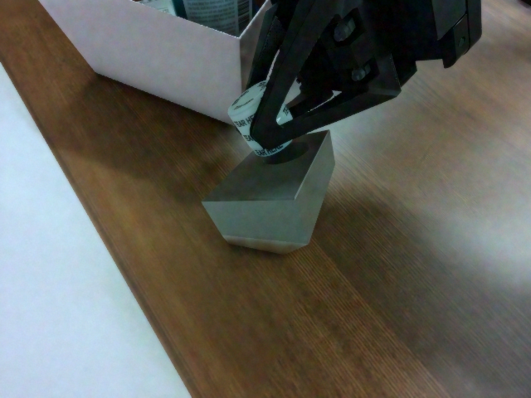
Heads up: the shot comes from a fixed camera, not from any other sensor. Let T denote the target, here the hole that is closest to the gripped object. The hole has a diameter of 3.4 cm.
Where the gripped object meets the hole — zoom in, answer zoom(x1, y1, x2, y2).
zoom(220, 50, 370, 200)
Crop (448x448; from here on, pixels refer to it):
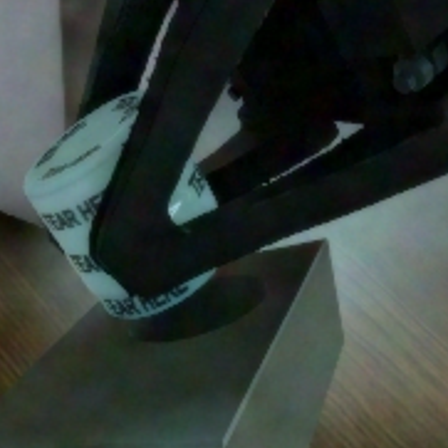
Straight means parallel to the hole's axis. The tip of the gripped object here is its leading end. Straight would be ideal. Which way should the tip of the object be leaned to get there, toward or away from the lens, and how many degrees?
Toward the lens, 10.9°
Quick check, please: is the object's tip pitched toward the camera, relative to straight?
No
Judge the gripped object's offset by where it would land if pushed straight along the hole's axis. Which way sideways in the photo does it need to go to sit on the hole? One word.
right
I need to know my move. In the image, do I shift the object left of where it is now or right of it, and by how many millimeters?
Right of it, 4.1 mm
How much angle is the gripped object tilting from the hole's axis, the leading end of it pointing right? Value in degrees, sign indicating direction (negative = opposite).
12.3
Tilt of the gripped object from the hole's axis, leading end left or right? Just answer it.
Right
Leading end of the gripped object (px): (166, 271)
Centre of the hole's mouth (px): (195, 306)
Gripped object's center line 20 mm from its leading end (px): (119, 194)
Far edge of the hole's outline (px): (188, 285)
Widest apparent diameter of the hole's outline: 147 px
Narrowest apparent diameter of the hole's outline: 51 px
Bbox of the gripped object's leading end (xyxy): [106, 225, 231, 321]
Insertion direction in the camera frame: [0.33, 0.80, 0.51]
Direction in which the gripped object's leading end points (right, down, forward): [0.51, 0.60, 0.61]
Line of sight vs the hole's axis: 69.9°
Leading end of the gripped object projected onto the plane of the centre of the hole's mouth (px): (179, 314)
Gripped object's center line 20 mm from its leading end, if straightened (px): (137, 180)
